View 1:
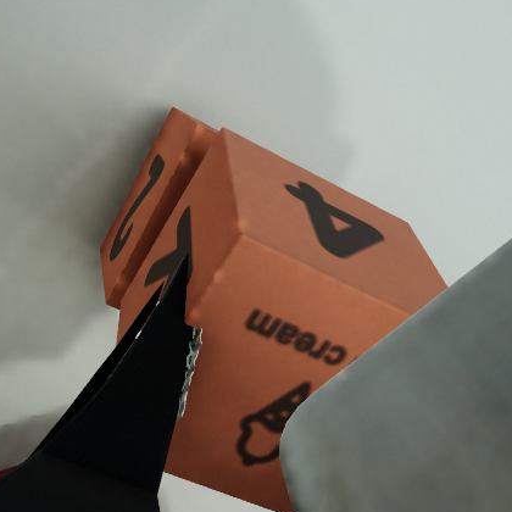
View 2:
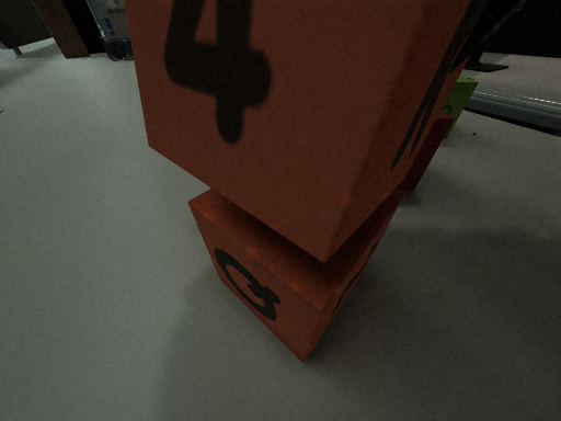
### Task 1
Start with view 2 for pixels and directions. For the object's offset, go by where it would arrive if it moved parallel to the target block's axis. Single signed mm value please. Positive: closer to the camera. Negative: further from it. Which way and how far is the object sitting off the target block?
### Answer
2
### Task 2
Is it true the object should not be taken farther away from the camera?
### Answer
No
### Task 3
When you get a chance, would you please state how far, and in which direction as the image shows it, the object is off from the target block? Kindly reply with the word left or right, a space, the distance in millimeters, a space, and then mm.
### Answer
left 3 mm
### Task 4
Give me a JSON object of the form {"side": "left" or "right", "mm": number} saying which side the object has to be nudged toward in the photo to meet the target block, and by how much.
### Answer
{"side": "right", "mm": 3}
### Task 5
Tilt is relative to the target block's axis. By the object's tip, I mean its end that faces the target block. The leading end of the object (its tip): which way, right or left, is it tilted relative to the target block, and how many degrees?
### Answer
Left, 9°
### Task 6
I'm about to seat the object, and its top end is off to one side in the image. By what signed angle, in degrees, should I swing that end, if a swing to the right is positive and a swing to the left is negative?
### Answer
-9°
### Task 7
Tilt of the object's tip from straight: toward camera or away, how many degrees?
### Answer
Toward, 12°
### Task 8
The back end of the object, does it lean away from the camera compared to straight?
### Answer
Yes
